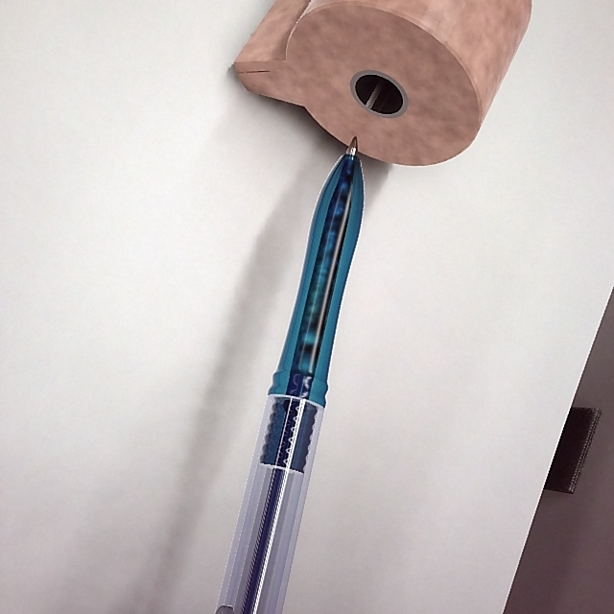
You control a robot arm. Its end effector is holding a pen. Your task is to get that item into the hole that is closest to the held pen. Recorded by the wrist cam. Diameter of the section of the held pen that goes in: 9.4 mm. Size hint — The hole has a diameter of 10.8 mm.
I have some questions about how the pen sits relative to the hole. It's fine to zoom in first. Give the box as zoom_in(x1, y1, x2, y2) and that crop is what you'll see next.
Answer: zoom_in(270, 0, 550, 280)
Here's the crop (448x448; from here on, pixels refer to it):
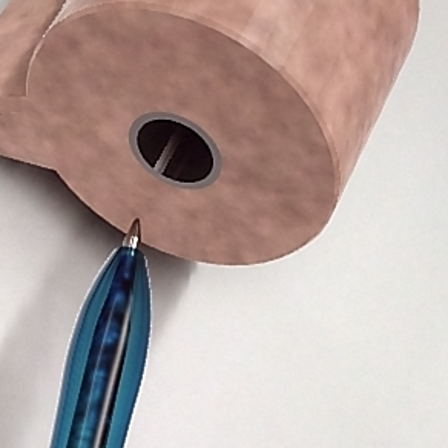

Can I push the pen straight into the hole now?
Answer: No. Swing the pen's tail end 14° left, pivoting on its leading end. Then push it straight in.
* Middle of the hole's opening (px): (174,151)
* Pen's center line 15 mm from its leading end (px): (114,320)
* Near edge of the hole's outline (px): (188,127)
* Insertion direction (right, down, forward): [0.44, -0.83, 0.35]
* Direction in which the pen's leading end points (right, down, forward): [0.21, -0.92, 0.33]
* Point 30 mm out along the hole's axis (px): (75,329)
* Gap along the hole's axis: 12 mm
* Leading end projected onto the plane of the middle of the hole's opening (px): (174,153)
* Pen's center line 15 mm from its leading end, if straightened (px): (86,309)
